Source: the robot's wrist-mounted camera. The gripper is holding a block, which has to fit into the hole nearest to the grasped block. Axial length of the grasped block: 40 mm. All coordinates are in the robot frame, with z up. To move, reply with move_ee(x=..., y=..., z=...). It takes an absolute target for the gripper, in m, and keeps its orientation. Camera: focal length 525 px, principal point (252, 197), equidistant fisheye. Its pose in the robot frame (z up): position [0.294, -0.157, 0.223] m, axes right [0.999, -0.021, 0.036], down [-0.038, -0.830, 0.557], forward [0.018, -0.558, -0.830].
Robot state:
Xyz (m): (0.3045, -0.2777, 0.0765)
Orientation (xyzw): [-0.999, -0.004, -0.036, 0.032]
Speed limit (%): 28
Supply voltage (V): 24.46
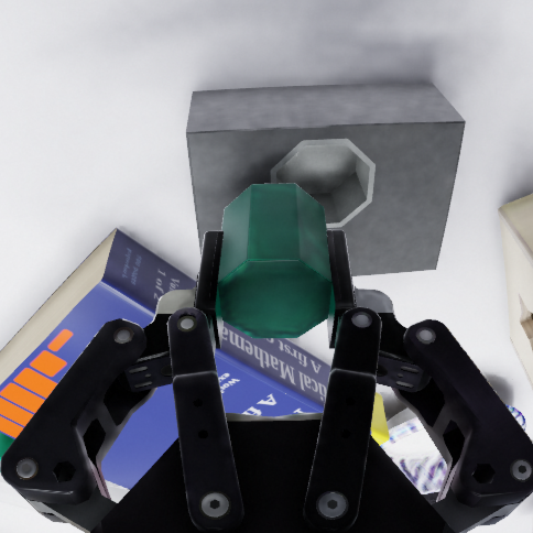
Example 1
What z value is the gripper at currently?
0.0765 m
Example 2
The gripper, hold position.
move_ee(x=0.3045, y=-0.2777, z=0.0765)
